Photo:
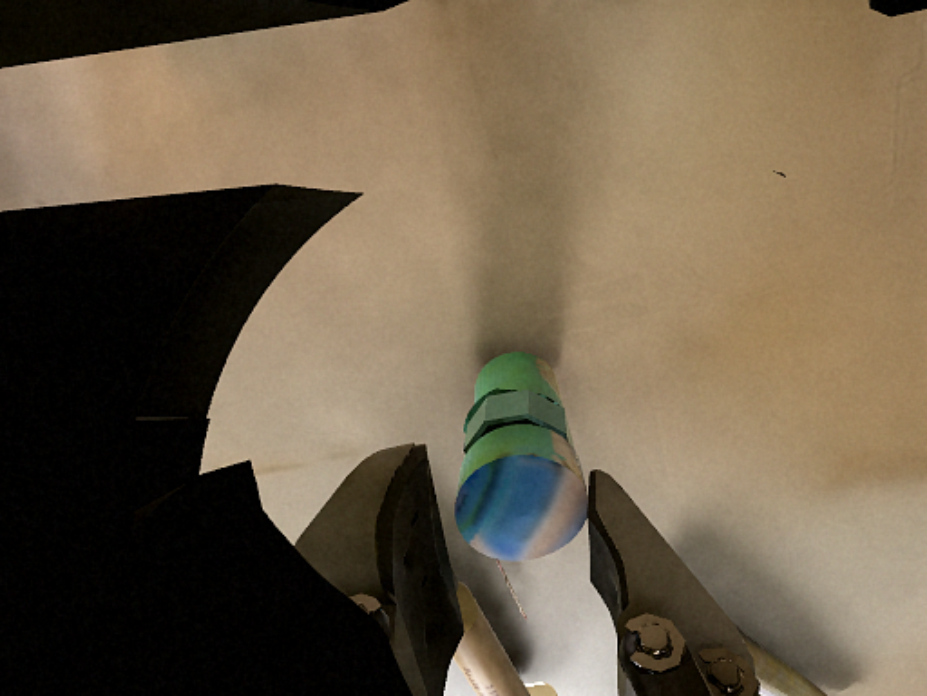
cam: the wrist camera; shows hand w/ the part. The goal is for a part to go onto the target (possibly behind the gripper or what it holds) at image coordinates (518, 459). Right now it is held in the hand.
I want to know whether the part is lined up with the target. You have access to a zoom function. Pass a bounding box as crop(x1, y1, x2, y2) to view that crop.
crop(420, 330, 630, 540)
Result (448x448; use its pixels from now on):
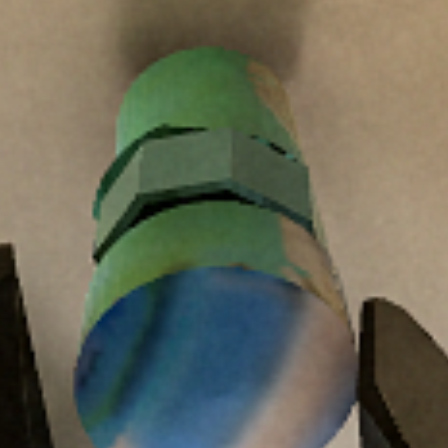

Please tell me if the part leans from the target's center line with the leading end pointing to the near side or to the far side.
far side

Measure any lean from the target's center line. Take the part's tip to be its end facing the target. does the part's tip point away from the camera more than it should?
yes

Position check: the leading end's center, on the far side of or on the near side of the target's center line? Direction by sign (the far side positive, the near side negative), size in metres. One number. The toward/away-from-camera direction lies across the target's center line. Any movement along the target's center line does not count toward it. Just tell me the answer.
0.0045

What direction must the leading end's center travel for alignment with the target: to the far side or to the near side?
near side
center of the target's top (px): (210, 275)
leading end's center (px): (212, 314)
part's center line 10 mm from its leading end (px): (210, 370)
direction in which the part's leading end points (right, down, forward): [0.11, -0.42, 0.90]
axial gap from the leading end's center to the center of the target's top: 0.0017 m
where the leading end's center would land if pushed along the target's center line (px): (212, 304)
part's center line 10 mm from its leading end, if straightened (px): (210, 377)
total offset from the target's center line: 0.0045 m
